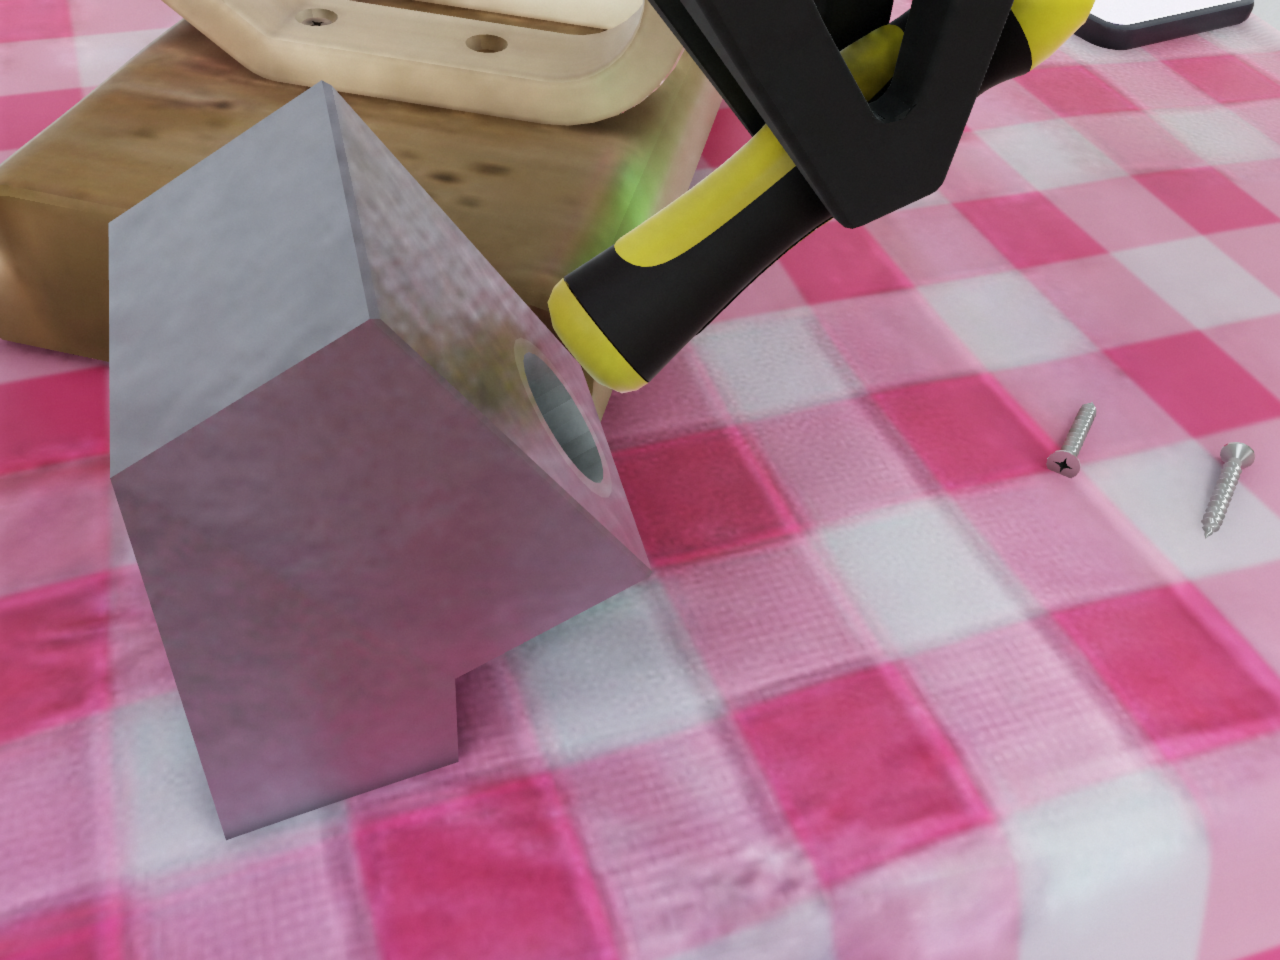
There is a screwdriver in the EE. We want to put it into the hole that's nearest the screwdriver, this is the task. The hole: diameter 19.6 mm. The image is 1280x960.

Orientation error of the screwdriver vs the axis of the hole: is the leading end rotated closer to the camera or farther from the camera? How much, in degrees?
Closer, 6°

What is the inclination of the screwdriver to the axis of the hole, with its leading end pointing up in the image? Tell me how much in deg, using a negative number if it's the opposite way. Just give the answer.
-9

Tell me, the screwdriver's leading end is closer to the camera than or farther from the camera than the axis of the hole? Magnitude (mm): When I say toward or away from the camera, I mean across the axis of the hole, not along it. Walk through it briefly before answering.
Leading end at (576, 354), hole at (564, 417)
Gap along the axis ≈ 4.4 mm
Pushed straight in, it lands at (550, 370)
Its miss has a component of 11.2 px farther from the camera
Scale that way ≈ 1.69 px/mm
Offset = 11.2 / 1.69 = 6.6 mm
Final answer: Farther, 6.6 mm
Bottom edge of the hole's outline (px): (601, 481)
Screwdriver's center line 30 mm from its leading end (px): (749, 213)
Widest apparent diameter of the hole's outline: 149 px
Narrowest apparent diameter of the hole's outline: 35 px
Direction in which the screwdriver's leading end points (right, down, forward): [-0.78, 0.62, 0.12]
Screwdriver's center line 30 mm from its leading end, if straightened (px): (769, 242)
